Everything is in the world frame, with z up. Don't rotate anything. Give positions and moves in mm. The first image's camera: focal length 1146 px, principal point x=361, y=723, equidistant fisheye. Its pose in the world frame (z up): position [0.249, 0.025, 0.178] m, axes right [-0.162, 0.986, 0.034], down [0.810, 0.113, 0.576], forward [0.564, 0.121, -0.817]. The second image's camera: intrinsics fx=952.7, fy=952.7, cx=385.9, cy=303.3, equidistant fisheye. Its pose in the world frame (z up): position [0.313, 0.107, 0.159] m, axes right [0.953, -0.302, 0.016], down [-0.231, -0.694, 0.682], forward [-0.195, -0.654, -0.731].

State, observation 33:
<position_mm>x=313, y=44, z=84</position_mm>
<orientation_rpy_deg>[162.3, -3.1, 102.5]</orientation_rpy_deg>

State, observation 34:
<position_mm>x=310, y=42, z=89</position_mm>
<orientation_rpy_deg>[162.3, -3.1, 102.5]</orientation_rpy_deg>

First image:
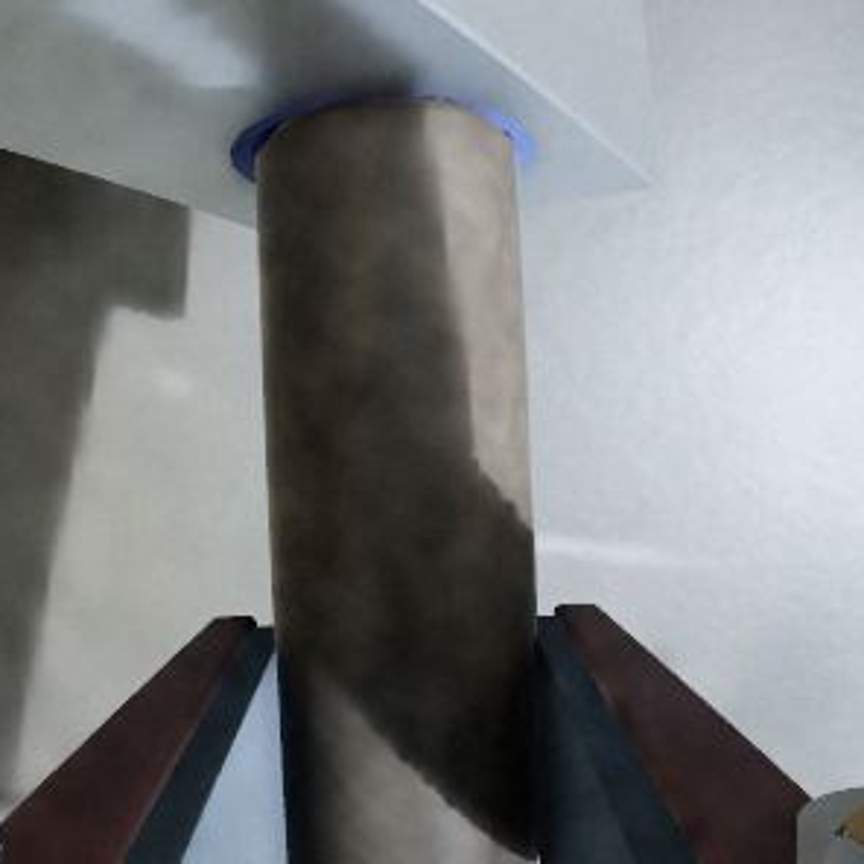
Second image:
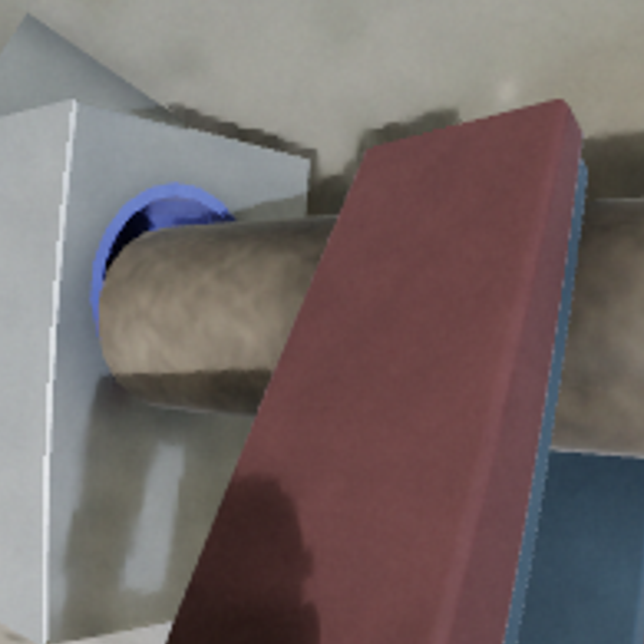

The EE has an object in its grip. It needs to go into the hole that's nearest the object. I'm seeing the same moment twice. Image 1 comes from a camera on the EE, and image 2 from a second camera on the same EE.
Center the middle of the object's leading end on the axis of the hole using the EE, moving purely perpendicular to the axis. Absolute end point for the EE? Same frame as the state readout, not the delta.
x=312, y=42, z=85
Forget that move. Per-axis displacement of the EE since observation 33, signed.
x=-3, y=-2, z=5
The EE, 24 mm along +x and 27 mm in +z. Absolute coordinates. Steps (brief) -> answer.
Now at x=310, y=42, z=89
Move by x=24, y=0, z=27
x: 310 + 24 = 334
y: 42 + 0 = 42
z: 89 + 27 = 116
Answer: x=334, y=42, z=116
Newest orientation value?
[162.3, -3.1, 102.5]
